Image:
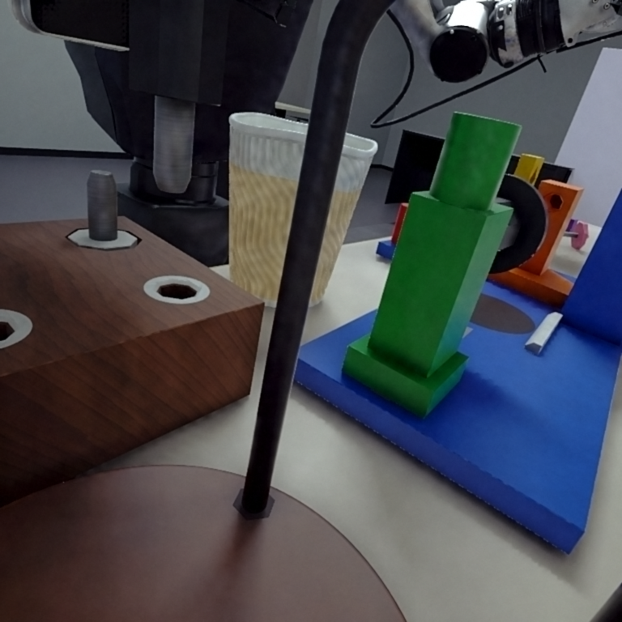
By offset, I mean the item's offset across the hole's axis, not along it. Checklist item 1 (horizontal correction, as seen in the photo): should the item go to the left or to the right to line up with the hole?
Right

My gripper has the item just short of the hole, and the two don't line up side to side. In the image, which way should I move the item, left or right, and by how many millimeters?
Right, 3 mm

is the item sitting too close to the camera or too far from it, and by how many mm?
too close to the camera, 1 mm

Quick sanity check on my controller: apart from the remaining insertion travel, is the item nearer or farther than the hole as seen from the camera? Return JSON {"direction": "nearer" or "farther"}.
{"direction": "nearer"}
